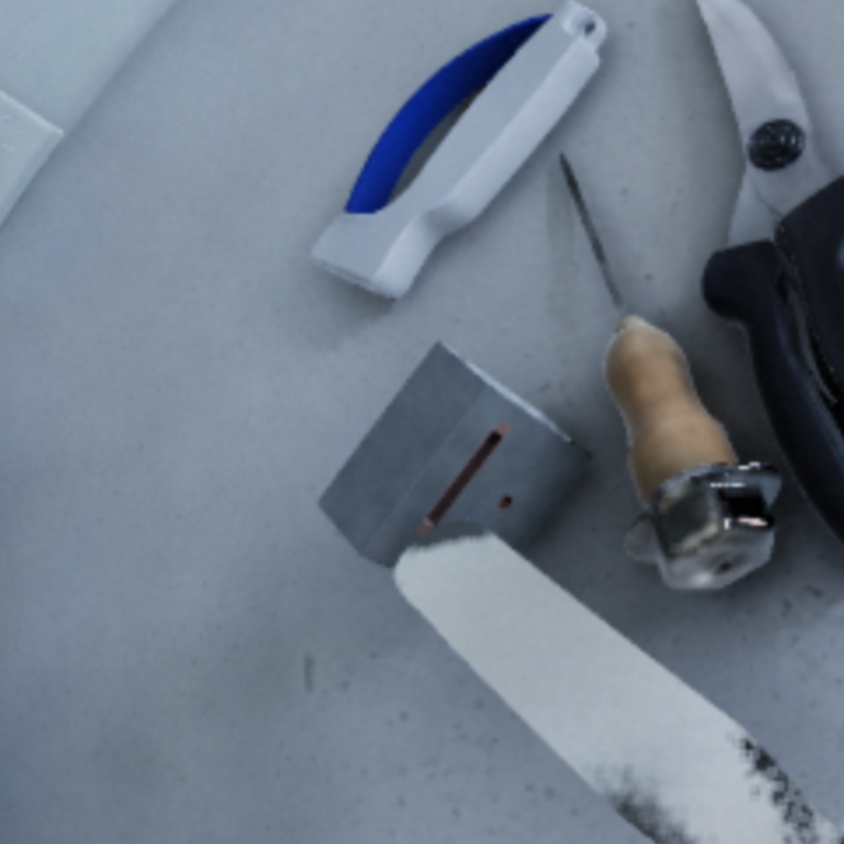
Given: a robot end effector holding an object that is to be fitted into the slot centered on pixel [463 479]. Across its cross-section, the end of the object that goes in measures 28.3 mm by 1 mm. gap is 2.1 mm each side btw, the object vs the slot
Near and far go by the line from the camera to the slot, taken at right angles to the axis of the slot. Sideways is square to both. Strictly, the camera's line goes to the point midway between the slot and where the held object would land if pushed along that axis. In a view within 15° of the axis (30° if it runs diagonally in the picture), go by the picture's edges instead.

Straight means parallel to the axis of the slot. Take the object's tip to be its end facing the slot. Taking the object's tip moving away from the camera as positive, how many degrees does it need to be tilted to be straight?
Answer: -13.2°

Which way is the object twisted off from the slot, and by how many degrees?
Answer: Clockwise, 25.5°

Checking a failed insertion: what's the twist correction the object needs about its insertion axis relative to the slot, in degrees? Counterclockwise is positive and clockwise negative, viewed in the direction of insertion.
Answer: 25.5°

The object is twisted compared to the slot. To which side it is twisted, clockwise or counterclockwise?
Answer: Clockwise

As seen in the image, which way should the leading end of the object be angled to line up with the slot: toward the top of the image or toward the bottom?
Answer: top

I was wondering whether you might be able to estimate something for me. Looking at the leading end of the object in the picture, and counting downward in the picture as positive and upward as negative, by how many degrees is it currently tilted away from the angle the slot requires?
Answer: +3.5°

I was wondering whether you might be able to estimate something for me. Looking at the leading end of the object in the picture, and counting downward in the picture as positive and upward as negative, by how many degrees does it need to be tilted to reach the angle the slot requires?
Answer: -3.5°

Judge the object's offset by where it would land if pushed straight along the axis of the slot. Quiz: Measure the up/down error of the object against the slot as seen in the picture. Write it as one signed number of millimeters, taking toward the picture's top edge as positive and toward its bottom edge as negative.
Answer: -19.9 mm

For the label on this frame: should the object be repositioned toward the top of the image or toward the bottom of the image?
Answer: Top

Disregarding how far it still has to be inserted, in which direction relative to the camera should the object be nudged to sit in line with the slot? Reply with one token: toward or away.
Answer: away

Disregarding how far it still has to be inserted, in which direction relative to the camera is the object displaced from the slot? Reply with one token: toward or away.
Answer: toward

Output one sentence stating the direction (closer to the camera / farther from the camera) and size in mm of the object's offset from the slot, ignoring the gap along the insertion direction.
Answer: The object is 3.9 mm closer to the camera.
